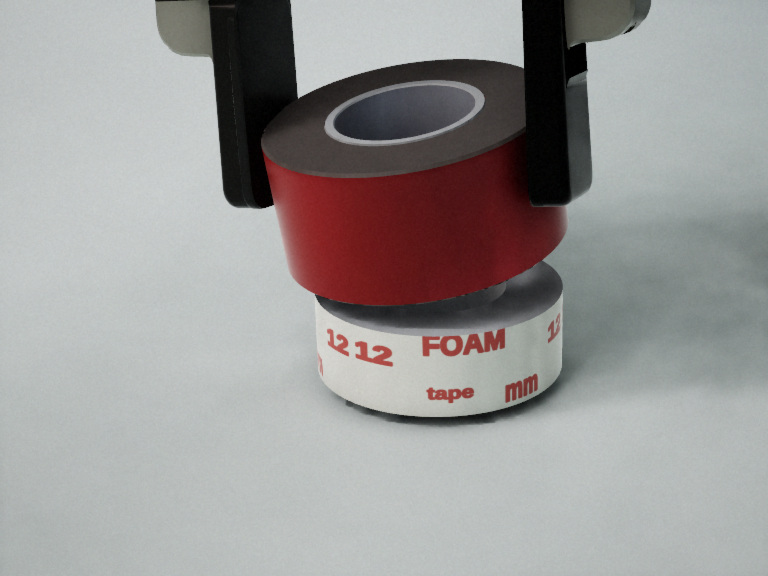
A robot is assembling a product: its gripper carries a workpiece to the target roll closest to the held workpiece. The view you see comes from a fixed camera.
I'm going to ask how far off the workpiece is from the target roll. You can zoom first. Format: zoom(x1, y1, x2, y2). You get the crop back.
zoom(200, 0, 620, 420)
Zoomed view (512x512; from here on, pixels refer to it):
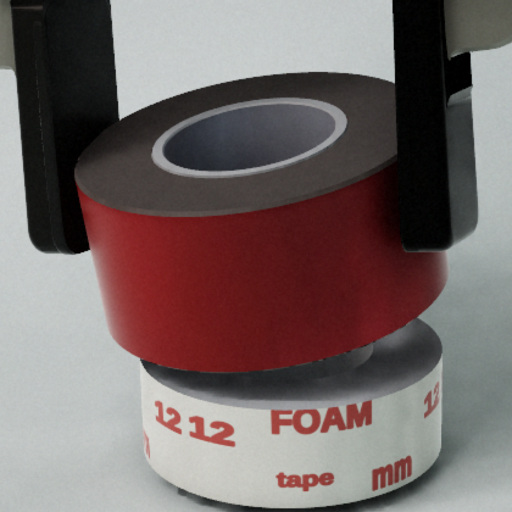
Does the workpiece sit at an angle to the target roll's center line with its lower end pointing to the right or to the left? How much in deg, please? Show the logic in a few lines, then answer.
Lower end at [275, 290]
20 mm back along its center line: [254, 170]
If it were straight, that would be at [272, 165]
The difference has a component of 18.9 px to the left
At about 6.73 px/mm, that's 18.9 / 6.73 = 2.8 mm
Its top leans asin(2.8 / 20) = 8° that way, so its lower end points to the right
Answer: right, 8°
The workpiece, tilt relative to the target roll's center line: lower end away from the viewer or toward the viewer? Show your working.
If it were straight, the workpiece would be seen about 69° from end-on
It's seen about 65° from end-on
Its top leans 69 - 65 = 4° toward the viewer, so its lower end points away from the viewer
Answer: away
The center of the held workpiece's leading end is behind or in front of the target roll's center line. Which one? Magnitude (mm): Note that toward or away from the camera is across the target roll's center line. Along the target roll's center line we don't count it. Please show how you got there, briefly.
Lower end at [275, 290], target roll at [290, 347]
Gap along the axis ≈ 7.4 mm
Pushed straight on, it lands at [276, 335]
Its miss has a component of 12.5 px away from the viewer
Scale that way ≈ 2.51 px/mm
Offset = 12.5 / 2.51 = 5.0 mm
Answer: behind, 5.0 mm
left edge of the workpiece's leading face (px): [103, 315]
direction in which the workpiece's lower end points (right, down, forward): [0.17, 0.88, 0.44]
